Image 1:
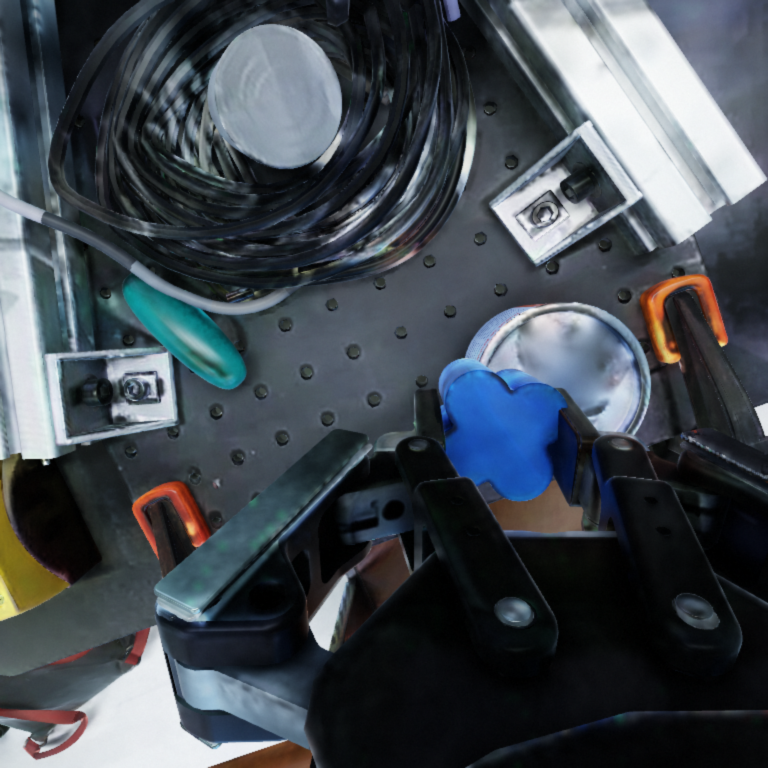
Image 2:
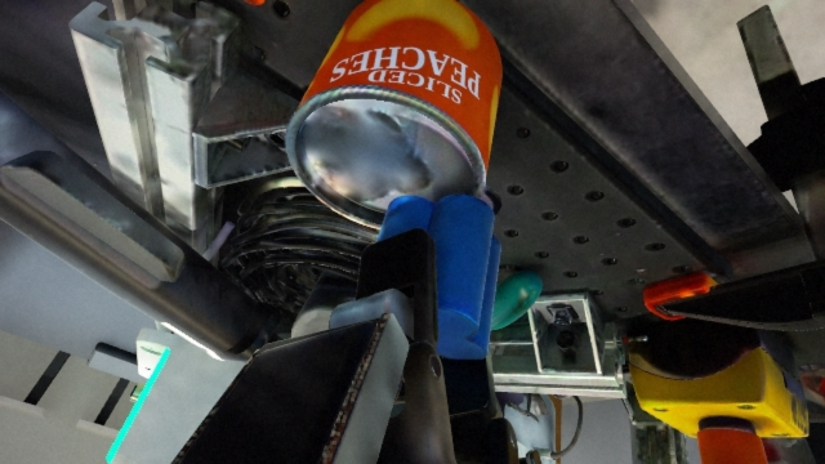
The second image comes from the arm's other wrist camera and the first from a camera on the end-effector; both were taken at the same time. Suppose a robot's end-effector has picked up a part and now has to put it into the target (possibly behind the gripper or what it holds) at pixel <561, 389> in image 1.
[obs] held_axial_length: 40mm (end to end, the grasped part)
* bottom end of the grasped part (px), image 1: (481, 411)
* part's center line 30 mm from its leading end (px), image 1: (494, 429)
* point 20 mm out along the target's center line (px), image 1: (578, 398)
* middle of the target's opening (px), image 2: (383, 173)
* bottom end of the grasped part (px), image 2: (445, 229)
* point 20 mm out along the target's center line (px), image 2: (366, 222)
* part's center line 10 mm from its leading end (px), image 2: (439, 252)
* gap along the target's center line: 1.8 mm
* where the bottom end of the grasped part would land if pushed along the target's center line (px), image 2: (446, 225)
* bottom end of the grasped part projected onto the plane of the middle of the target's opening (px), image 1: (481, 410)
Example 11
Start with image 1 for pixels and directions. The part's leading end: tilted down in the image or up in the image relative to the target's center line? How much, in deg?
0°
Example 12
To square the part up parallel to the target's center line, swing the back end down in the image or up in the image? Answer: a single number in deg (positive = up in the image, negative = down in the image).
0
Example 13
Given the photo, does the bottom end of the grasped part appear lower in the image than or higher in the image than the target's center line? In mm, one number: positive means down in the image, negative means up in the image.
8.3
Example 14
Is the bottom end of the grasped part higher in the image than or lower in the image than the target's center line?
lower
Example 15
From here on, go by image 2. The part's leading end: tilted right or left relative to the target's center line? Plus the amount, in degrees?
0°
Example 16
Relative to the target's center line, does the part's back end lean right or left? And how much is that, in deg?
0°
